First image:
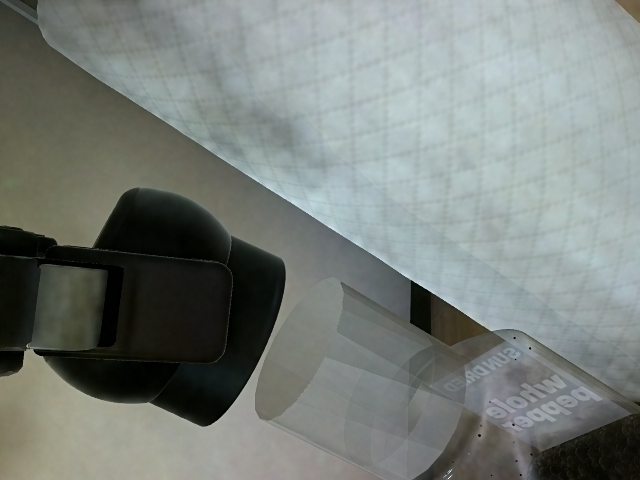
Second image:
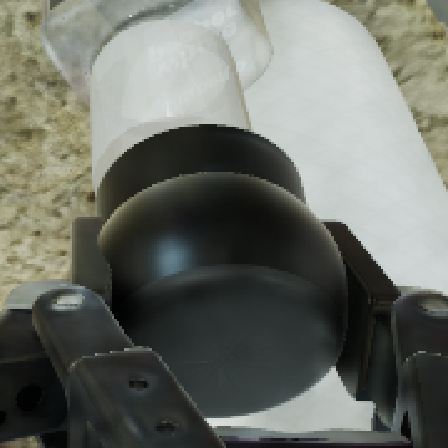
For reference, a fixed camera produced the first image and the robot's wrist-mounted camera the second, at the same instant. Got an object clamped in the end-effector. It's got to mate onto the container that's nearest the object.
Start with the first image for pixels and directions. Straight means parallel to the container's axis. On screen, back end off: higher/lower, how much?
Lower, 3°

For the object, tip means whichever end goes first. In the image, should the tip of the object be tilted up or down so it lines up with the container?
down

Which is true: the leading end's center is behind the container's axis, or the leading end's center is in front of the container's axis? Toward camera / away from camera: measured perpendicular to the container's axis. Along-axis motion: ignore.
behind

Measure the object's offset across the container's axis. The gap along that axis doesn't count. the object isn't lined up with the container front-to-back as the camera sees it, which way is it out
back, away from the camera

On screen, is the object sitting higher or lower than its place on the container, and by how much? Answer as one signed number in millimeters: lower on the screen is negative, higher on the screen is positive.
-5 mm

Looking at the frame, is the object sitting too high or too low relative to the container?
Too low

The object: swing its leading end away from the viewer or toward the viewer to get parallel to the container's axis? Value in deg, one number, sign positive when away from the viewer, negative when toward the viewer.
-1

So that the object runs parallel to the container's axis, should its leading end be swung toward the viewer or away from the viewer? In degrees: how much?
toward, 1°
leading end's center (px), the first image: [239, 338]
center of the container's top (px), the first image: [296, 346]
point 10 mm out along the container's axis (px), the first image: [265, 328]
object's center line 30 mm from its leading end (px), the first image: [133, 290]
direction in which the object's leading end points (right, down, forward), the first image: [0.84, 0.45, 0.31]
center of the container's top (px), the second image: [175, 180]
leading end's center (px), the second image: [197, 206]
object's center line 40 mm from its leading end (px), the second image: [219, 346]
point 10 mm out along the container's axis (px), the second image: [179, 209]
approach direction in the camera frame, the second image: [0.02, -0.70, 0.71]
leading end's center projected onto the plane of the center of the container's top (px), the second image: [190, 164]
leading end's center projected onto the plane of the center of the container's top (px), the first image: [284, 362]
